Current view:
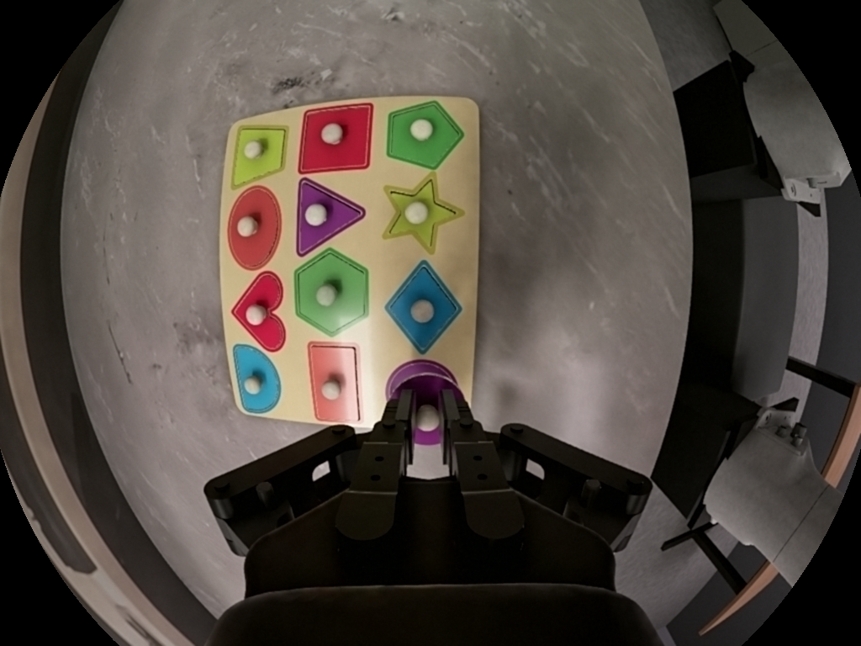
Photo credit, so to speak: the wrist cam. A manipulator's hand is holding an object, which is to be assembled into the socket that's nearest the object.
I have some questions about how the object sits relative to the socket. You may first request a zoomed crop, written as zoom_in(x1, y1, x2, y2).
zoom_in(330, 320, 510, 500)
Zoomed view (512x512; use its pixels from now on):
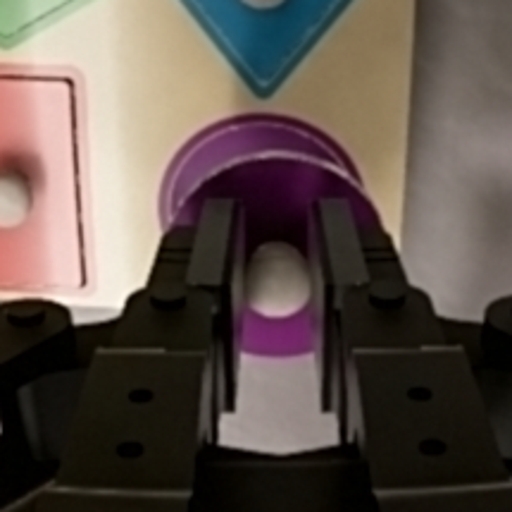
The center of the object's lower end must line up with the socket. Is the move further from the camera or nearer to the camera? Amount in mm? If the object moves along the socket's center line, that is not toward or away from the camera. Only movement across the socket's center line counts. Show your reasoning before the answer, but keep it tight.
Leading end at [276, 255], socket at [262, 212]
Gap along the axis ≈ 37.2 mm
Pushed straight in, it lands at [278, 181]
Its miss has a component of 32.1 px nearer to the camera
Scale that way ≈ 3.95 px/mm
Offset = 32.1 / 3.95 = 8.1 mm
=> Further, 8.1 mm
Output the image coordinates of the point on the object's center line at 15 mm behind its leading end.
[276, 291]
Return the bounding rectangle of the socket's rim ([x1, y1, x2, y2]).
[171, 126, 354, 293]
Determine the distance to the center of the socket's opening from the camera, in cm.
20.6 cm
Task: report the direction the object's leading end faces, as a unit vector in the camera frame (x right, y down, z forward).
[0.00, -0.16, 0.99]
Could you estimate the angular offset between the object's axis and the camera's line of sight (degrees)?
25 deg
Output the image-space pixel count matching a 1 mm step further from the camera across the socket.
3.9
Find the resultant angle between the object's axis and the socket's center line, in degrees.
2 deg
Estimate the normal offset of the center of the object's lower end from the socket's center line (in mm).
8.9 mm
